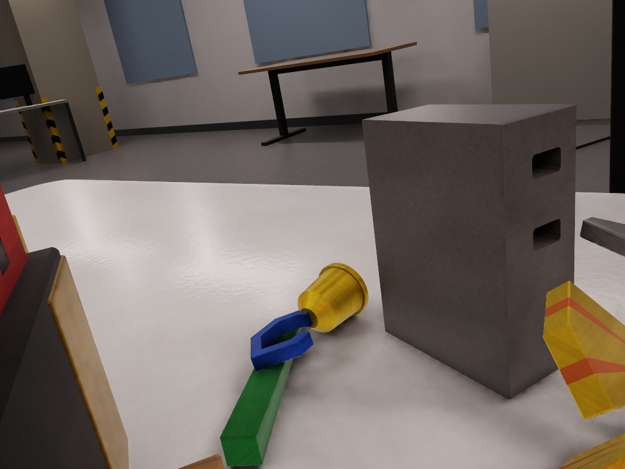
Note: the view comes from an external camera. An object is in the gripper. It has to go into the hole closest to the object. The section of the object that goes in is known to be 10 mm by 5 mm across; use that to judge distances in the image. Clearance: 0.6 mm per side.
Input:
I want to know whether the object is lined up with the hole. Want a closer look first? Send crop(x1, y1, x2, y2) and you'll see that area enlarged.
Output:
crop(490, 160, 610, 280)
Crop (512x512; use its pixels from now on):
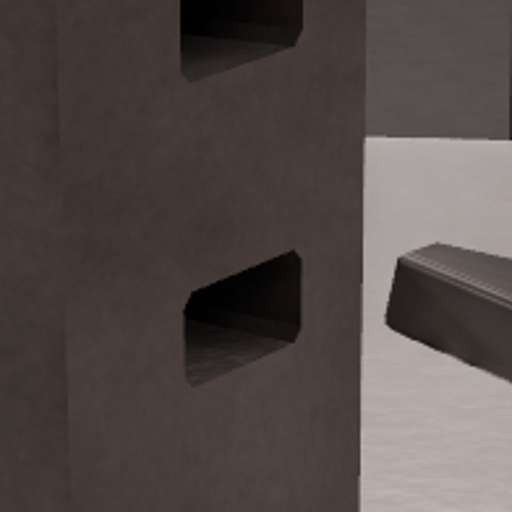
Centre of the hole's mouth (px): (243, 318)
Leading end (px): (403, 282)
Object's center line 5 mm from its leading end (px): (486, 309)
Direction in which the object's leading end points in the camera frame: [-0.57, -0.31, 0.76]
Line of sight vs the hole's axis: 56 degrees
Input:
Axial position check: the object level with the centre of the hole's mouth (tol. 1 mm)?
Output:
No
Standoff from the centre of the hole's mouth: 8.2 mm
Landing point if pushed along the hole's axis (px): (278, 258)
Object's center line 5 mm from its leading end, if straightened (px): (485, 299)
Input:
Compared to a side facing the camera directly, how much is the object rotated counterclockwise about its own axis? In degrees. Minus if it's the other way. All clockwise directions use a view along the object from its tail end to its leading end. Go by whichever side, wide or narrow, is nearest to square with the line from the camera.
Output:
20
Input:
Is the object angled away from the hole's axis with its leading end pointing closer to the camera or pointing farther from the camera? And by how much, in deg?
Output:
5 degrees closer
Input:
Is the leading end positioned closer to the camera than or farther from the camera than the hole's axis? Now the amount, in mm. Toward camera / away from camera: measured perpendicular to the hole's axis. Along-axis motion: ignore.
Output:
1.9 mm farther
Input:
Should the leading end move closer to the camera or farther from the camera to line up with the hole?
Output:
Closer
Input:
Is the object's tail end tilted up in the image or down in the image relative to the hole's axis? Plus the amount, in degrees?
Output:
6 degrees down
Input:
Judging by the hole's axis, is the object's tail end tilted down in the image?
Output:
Yes
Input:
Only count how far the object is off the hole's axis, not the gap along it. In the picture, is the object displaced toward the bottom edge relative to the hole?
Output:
No
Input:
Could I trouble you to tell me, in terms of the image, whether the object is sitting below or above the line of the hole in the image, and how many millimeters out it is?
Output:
Above, 4.1 mm
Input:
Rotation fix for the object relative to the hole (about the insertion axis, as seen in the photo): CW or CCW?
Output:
CCW
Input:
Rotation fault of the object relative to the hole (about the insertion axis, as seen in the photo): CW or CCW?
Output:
CW
